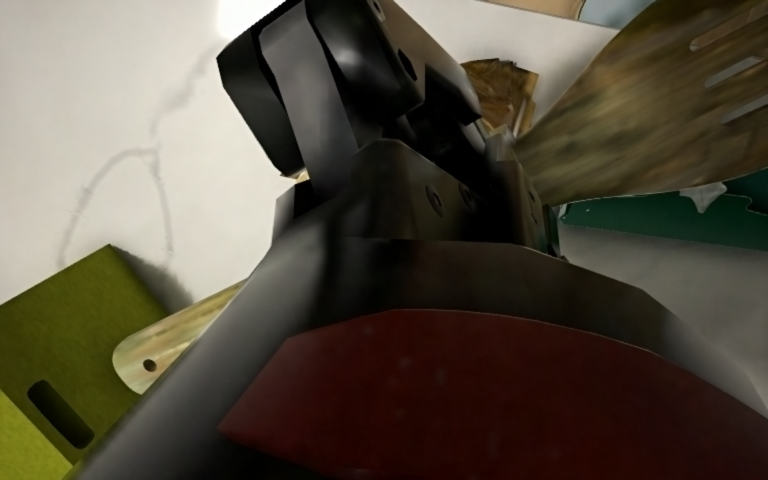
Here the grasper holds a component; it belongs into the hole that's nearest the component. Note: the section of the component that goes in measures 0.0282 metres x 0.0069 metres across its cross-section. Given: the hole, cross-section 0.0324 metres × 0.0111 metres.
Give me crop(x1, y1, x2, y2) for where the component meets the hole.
crop(0, 230, 250, 480)
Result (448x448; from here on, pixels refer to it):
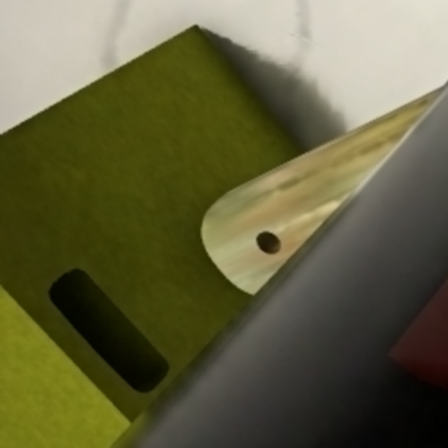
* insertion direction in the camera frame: [-0.81, 0.50, 0.30]
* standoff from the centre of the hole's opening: 15.6 mm
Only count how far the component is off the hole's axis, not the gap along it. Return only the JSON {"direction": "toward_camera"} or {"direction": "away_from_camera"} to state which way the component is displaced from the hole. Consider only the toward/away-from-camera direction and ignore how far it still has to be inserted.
{"direction": "away_from_camera"}
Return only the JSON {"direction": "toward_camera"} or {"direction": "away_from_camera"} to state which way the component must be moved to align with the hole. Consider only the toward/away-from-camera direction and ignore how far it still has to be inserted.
{"direction": "toward_camera"}
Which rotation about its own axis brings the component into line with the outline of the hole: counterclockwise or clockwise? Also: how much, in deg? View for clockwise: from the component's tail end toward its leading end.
1° clockwise
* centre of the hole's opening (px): (109, 331)
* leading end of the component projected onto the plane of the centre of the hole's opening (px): (179, 289)
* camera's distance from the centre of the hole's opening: 26.7 cm
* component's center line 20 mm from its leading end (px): (283, 231)
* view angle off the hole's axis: 39°
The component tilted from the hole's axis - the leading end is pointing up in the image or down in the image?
up
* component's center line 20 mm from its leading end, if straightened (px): (280, 225)
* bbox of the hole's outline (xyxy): [49, 270, 169, 391]
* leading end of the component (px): (222, 261)
